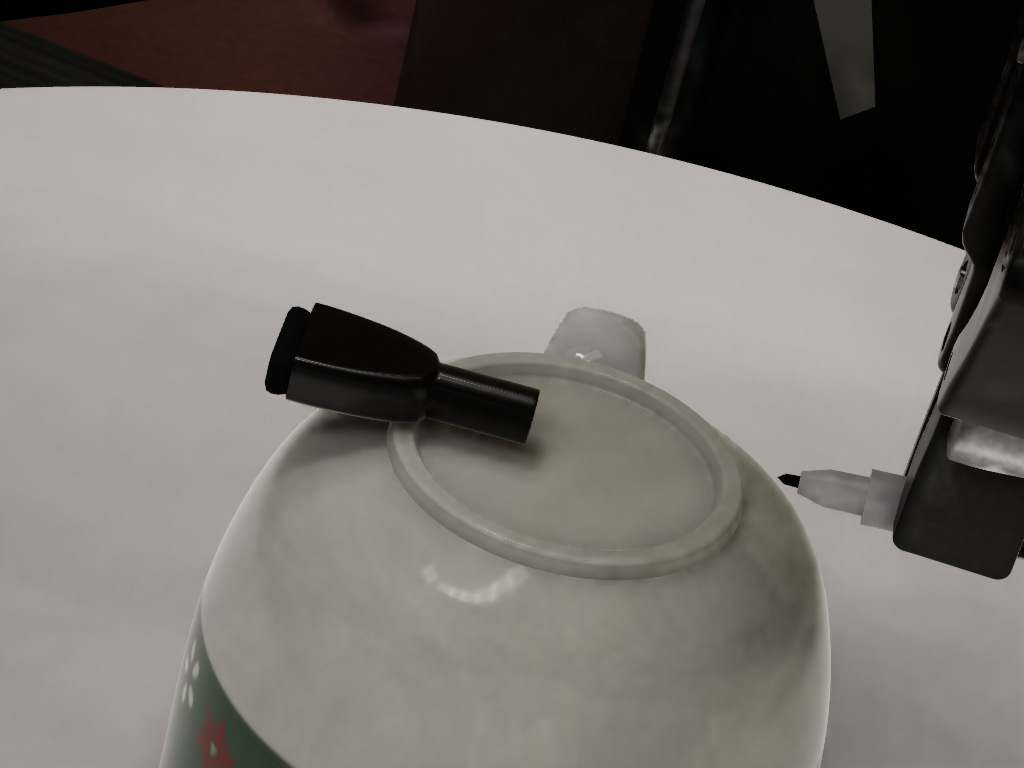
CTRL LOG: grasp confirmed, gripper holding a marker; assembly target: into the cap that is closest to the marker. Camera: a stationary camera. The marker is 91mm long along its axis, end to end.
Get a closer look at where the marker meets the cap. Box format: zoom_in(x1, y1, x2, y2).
zoom_in(394, 138, 1024, 768)
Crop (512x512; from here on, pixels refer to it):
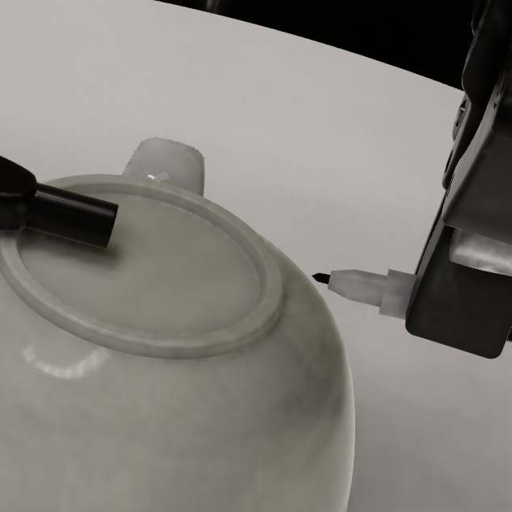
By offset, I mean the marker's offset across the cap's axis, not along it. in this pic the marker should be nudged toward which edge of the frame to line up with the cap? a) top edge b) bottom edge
b
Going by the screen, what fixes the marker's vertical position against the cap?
Bring it lower
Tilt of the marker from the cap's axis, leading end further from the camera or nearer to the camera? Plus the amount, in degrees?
further, 3°
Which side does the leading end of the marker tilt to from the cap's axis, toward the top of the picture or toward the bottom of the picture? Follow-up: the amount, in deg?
down, 3°
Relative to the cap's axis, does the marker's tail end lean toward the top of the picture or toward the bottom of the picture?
up
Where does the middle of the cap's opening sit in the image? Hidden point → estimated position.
(113, 227)
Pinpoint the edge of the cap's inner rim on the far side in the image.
(113, 227)
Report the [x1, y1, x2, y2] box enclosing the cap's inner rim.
[108, 210, 117, 243]
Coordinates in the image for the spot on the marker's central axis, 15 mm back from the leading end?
(379, 290)
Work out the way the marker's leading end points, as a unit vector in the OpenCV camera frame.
[-0.97, -0.21, 0.07]
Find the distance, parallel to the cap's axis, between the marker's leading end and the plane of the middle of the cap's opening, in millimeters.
44.2 mm
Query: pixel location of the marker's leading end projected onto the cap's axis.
(310, 280)
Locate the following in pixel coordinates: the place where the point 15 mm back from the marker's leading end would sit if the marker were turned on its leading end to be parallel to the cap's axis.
(378, 293)
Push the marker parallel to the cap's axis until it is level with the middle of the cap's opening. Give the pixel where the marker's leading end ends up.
(114, 222)
